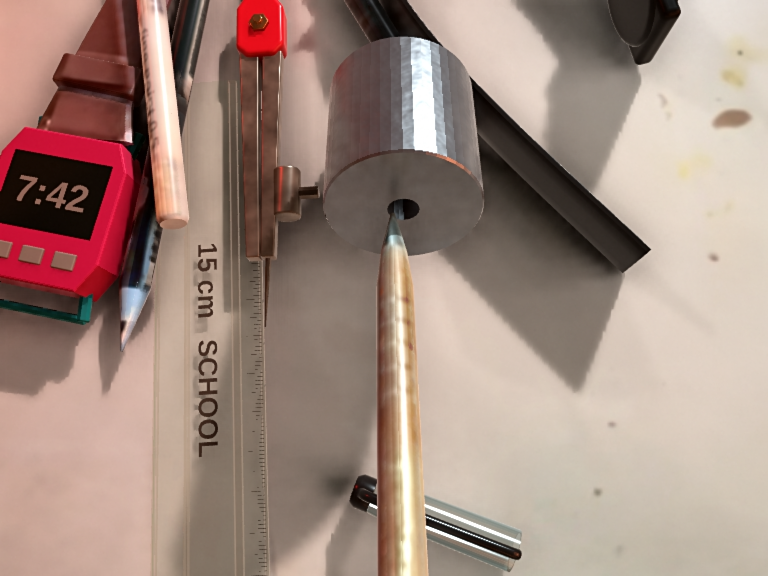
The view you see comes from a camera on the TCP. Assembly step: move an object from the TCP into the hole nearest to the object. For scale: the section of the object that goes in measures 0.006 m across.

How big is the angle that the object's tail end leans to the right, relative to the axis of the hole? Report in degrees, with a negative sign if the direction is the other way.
1
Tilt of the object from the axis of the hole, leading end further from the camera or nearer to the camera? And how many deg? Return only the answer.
further, 8 degrees
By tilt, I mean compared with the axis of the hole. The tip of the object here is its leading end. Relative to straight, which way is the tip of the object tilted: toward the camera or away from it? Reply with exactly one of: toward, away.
away
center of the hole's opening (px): (403, 209)
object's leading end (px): (392, 214)
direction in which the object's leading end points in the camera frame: [-0.01, -0.75, 0.66]
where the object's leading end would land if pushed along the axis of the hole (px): (392, 207)
